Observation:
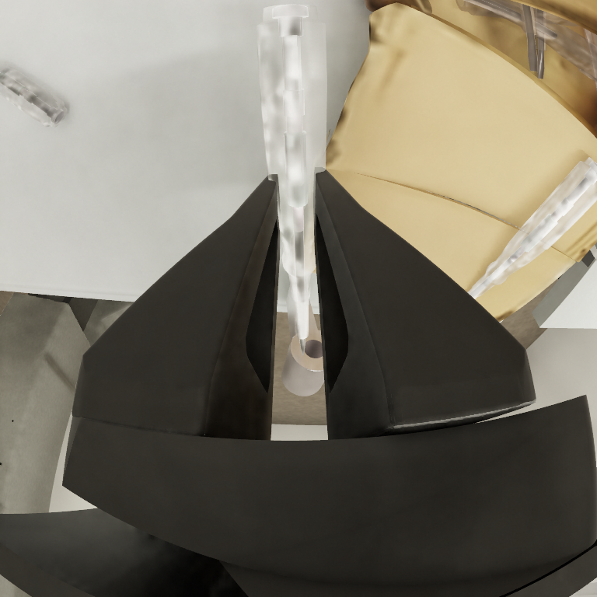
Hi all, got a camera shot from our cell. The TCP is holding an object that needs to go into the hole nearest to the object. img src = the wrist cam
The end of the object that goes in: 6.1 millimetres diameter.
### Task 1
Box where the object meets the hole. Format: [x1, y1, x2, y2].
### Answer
[250, 300, 350, 400]
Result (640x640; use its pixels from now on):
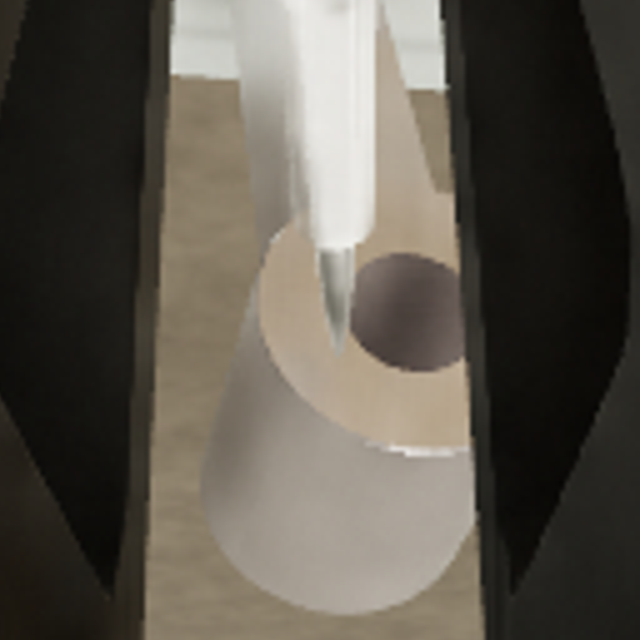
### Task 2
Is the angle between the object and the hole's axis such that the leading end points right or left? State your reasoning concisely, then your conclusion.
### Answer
Leading end at (338, 334)
30 mm back along its center line: (329, 108)
If it were straight, that would be at (421, 113)
The difference has a component of 86.2 px left
At about 14.47 px/mm, that's 86.2 / 14.47 = 6.0 mm
Its tail end leans asin(6.0 / 30) = 12° that way, so its leading end points right
So: Right
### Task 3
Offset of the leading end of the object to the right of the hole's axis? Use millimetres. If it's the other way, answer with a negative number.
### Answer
-5.1
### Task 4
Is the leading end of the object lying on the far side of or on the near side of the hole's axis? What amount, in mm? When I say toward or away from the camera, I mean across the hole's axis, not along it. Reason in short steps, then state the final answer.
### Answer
Leading end at (338, 334), hole at (412, 311)
Gap along the axis ≈ 4.5 mm
Pushed straight in, it lands at (327, 361)
Its miss has a component of 77.4 px to the near side
Scale that way ≈ 9.83 px/mm
Offset = 77.4 / 9.83 = 7.9 mm
So: 7.9 mm to the near side
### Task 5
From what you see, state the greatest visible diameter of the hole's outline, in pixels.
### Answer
142
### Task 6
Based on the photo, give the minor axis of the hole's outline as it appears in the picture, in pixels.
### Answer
115
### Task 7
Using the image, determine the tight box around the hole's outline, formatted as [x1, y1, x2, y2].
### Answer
[343, 253, 481, 372]
